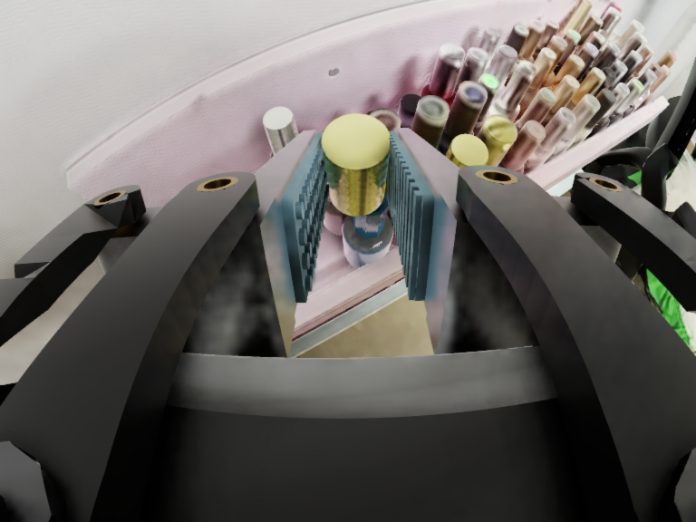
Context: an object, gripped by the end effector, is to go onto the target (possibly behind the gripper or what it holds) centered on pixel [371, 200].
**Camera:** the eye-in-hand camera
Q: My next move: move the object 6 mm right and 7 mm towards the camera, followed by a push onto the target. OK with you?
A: Not yet. That move goes the wrong way. Shift the object 6 mm right and 7 mm away from the camera. Then slide it straight on.
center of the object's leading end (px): [356, 191]
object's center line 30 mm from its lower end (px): [356, 148]
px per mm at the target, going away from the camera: 2.0
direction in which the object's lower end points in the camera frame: [0.03, 0.25, 0.97]
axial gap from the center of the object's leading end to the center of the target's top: 22 mm
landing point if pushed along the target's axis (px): [356, 213]
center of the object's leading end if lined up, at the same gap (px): [373, 176]
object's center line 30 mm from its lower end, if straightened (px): [357, 147]
